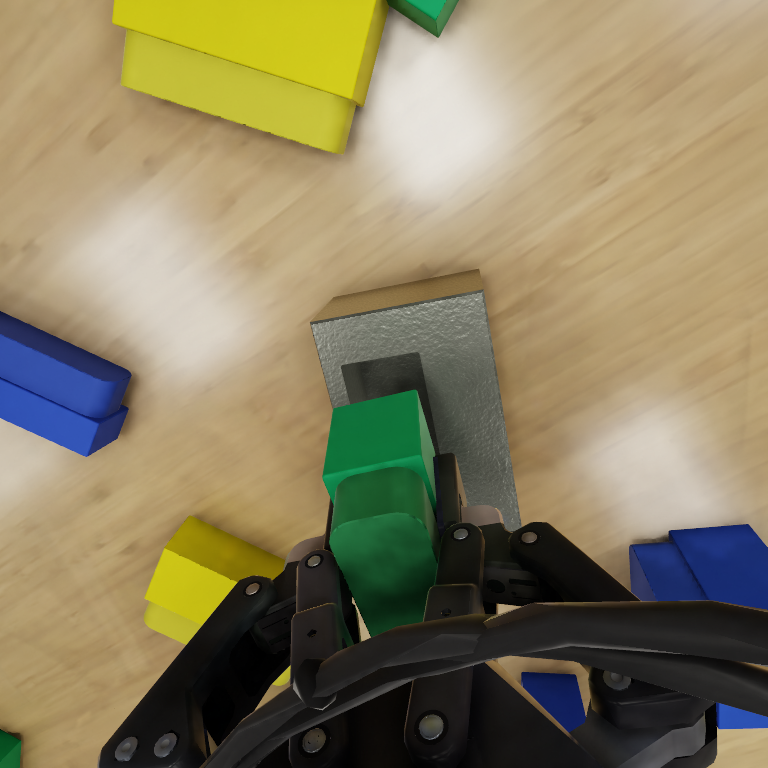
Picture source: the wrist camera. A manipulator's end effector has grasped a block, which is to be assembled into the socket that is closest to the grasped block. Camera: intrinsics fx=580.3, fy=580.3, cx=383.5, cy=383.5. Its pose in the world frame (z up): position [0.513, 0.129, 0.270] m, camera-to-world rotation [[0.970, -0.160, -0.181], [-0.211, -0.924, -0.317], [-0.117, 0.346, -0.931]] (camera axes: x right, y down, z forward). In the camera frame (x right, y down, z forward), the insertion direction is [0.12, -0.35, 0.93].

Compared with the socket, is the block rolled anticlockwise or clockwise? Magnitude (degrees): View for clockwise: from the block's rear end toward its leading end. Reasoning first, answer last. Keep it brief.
Across its leading end, its midline runs from (357, 474) to (436, 457)
Matched to the socket, that would run from (357, 473) to (437, 459)
So it's rolled about 3° anticlockwise
=> 3° anticlockwise

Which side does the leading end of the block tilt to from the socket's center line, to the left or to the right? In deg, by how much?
8° left

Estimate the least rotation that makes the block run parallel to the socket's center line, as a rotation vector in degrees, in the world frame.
[-11, -4, 0]

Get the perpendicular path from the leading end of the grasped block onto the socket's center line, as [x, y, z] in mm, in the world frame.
[-2.0, 4.0, 0.0]

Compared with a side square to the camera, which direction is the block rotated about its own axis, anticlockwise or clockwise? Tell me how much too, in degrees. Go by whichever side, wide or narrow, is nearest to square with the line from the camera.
14° anticlockwise

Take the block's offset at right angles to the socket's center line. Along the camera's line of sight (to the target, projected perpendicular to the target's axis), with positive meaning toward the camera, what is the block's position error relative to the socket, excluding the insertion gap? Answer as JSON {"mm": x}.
{"mm": -2.9}

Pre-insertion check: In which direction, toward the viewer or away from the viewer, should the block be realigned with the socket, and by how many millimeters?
Toward the viewer, 2.9 mm

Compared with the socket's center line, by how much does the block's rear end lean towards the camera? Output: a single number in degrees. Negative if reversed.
-9

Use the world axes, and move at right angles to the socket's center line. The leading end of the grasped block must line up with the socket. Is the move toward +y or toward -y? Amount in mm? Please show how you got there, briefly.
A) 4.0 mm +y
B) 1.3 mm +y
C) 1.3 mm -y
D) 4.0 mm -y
Move to the right ≈ -3.4 mm, along [0.92, -0.39, 0.00]
Move further from the camera ≈ -2.9 mm, along [-0.39, -0.92, 0.00]
y: -3.4 × -0.39 + -2.9 × -0.92 = 4.0 mm
=> A

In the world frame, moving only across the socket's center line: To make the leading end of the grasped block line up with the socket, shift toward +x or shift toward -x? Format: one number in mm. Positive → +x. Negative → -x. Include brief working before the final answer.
Move to the right ≈ -3.4 mm, along [0.92, -0.39, 0.00]
Move further from the camera ≈ -2.9 mm, along [-0.39, -0.92, 0.00]
x: -3.4 × 0.92 + -2.9 × -0.39 = -2.0 mm
=> -2.0

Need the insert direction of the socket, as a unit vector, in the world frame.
[0.00, 0.00, -1.00]
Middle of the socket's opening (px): (395, 430)
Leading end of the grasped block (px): (396, 466)
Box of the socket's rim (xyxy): [340, 351, 447, 501]
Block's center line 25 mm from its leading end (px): (397, 512)
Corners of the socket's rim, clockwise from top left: (340, 365), (419, 351), (447, 492), (374, 501)
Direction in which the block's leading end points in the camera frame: [0.01, -0.51, 0.86]
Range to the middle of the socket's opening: 24.4 cm
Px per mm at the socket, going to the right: 2.4

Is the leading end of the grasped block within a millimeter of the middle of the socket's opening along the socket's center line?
No
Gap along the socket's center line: 24.4 mm
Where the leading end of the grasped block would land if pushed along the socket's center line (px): (402, 438)
